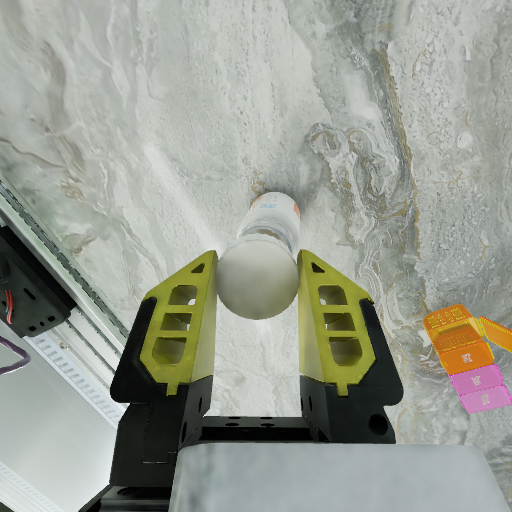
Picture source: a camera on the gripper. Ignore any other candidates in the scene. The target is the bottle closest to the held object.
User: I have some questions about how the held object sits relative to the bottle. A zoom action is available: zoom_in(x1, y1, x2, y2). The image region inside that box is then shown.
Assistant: zoom_in(170, 180, 330, 340)
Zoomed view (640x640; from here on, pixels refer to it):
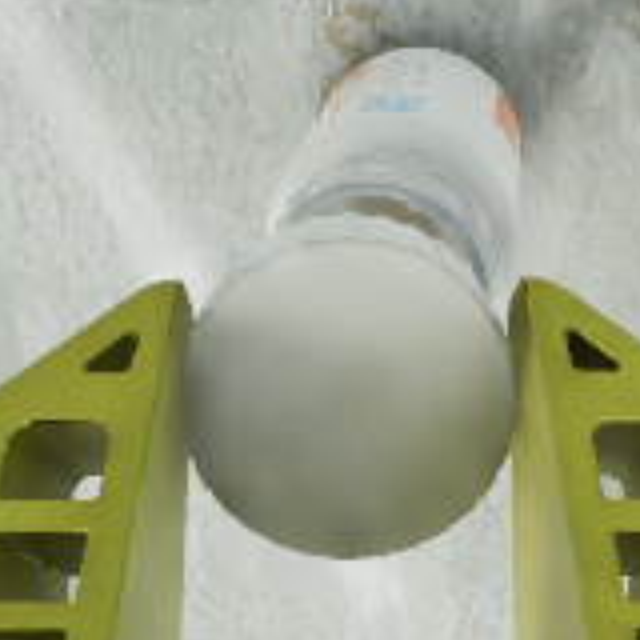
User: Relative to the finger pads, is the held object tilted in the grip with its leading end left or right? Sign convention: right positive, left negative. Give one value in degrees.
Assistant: 0
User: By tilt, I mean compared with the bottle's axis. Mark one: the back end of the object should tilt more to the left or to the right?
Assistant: left
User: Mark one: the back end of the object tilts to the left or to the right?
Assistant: right
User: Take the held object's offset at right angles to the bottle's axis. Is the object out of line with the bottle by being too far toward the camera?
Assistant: Yes
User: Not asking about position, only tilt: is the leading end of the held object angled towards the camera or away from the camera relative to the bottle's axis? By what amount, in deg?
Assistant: away, 13°
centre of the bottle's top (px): (373, 291)
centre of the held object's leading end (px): (348, 368)
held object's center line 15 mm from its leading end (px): (348, 405)
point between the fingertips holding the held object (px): (349, 293)
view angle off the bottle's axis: 26°
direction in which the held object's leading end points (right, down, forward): [0.00, -0.24, 0.97]
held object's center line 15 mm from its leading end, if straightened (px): (329, 427)
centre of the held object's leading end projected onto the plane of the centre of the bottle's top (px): (375, 280)
